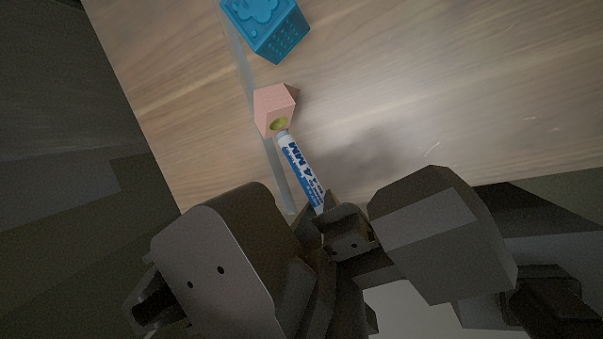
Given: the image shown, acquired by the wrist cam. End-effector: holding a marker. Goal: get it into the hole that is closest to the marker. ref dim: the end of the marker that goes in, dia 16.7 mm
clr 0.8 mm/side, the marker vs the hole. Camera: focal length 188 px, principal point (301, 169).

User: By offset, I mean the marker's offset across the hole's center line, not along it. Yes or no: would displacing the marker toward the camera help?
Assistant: Yes
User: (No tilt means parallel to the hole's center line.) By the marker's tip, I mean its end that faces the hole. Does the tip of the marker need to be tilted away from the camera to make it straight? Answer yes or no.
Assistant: yes
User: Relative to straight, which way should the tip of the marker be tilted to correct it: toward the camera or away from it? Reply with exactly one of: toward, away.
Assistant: away
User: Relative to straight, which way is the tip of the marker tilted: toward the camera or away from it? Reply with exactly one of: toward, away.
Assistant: toward
